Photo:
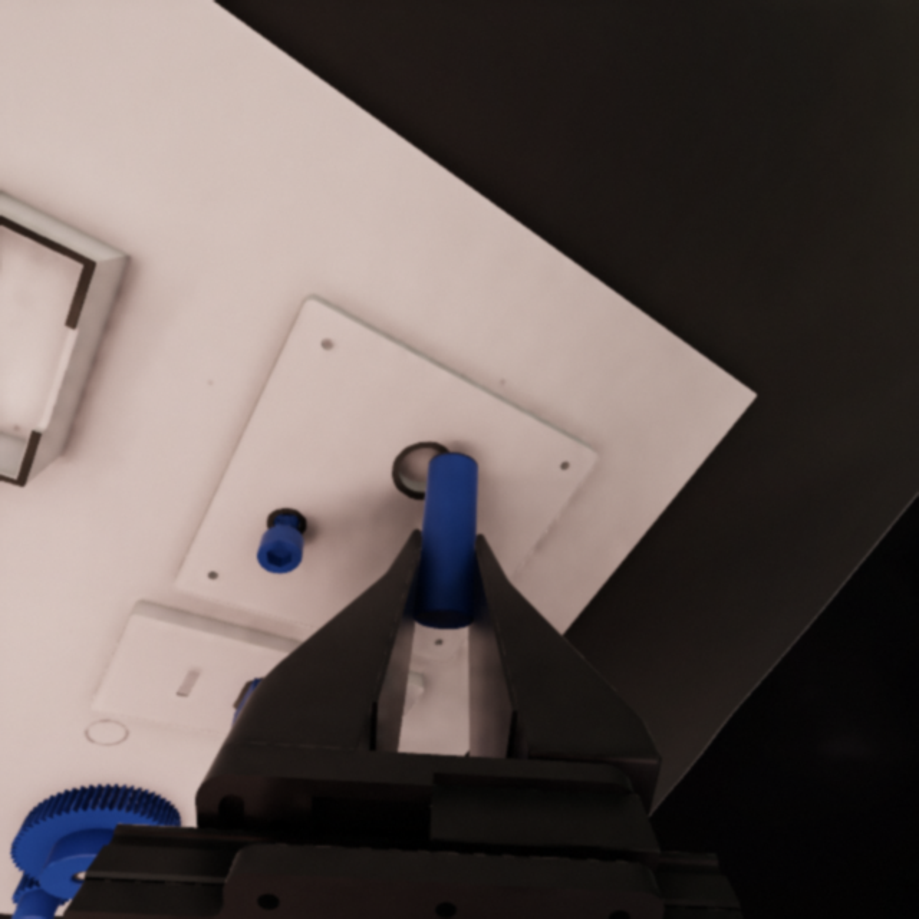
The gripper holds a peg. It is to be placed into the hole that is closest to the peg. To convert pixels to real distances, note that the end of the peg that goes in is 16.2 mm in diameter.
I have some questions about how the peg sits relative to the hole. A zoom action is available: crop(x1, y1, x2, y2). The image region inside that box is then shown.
crop(310, 390, 610, 690)
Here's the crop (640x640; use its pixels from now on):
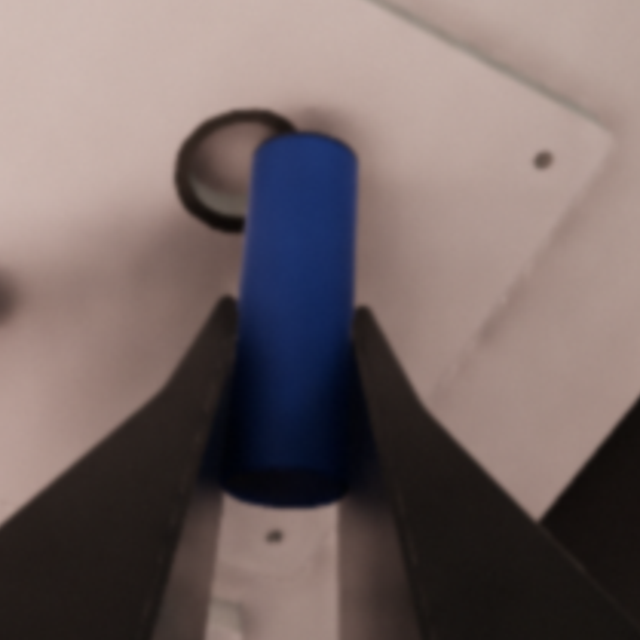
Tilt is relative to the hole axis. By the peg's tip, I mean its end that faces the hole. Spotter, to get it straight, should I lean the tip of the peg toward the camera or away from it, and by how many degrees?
Away from the camera, 25°
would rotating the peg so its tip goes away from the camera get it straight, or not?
yes
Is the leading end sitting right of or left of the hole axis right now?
right
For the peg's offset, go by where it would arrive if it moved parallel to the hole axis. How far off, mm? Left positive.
-9.6 mm
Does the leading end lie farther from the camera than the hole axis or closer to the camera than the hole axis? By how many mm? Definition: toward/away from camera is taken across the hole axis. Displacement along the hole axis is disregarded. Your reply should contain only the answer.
2.4 mm closer
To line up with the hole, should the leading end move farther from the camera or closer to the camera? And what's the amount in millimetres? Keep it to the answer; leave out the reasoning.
2.4 mm farther
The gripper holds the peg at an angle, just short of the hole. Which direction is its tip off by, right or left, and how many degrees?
Right, 19 degrees
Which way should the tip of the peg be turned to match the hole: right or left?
Left
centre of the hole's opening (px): [243, 171]
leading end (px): [305, 160]
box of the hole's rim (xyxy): [189, 122, 296, 218]
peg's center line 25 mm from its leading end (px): [296, 309]
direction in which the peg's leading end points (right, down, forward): [0.04, -0.82, 0.58]
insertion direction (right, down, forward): [-0.19, -0.44, 0.88]
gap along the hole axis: 7.1 mm
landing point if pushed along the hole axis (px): [297, 139]
